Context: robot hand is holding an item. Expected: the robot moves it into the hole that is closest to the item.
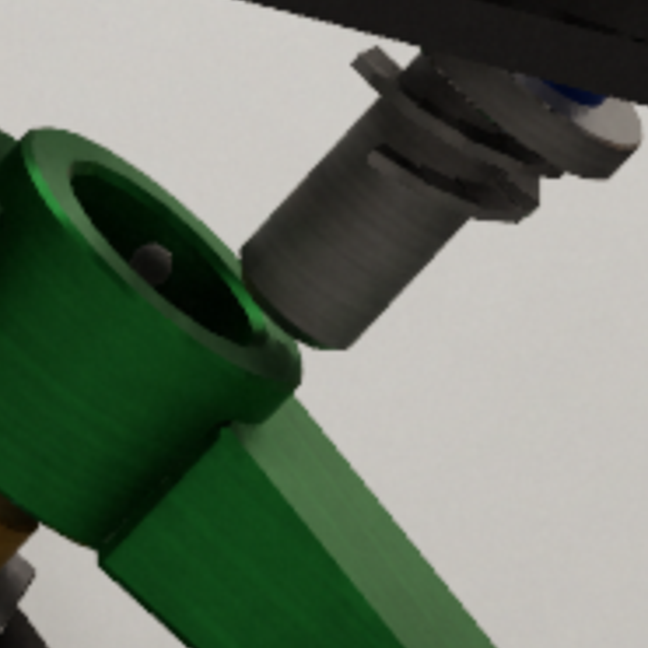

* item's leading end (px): (284, 310)
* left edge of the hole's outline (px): (75, 168)
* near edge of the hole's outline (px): (143, 279)
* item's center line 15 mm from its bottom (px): (405, 178)
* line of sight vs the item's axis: 73°
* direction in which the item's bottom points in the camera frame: [-0.64, 0.71, 0.28]
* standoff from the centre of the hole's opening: 3 mm
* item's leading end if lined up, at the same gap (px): (191, 229)
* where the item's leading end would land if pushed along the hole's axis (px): (260, 334)
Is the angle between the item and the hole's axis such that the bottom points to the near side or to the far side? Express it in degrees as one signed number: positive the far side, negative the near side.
2
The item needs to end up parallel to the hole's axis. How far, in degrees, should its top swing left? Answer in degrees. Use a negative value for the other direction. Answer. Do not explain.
-1
